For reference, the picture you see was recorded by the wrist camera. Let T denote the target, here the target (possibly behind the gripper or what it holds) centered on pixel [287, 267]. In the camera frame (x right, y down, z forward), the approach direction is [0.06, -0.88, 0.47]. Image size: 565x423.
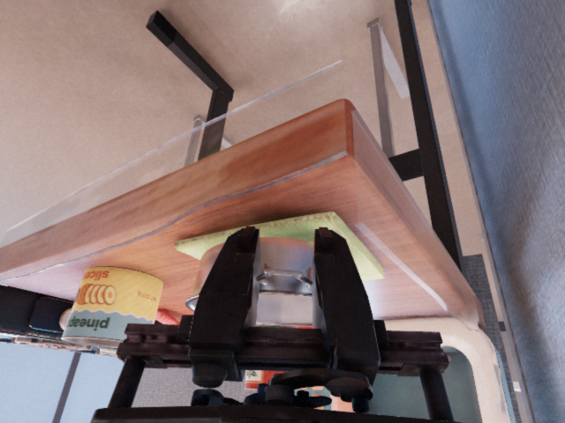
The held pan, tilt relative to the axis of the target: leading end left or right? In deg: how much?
1° left

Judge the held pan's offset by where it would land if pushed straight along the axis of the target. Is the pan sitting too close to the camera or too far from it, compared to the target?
Too close

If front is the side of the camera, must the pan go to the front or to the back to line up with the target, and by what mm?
To the back, 25.4 mm.

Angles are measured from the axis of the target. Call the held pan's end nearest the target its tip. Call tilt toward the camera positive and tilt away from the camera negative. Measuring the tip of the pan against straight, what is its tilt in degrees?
+2°

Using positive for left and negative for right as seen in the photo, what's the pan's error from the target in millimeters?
+5.3 mm

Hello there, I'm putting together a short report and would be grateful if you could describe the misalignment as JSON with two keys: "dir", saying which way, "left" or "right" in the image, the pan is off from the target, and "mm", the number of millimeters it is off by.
{"dir": "left", "mm": 5.3}

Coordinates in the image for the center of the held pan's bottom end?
(279, 263)

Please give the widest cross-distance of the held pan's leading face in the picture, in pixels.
150

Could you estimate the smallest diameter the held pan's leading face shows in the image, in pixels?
46

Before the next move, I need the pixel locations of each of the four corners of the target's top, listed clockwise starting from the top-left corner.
(172, 250), (334, 221), (387, 281), (260, 292)

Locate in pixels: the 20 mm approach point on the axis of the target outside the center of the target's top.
(285, 296)

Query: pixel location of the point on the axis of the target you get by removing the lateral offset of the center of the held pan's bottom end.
(286, 276)

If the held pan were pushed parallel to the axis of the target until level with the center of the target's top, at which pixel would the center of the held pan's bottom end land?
(279, 252)
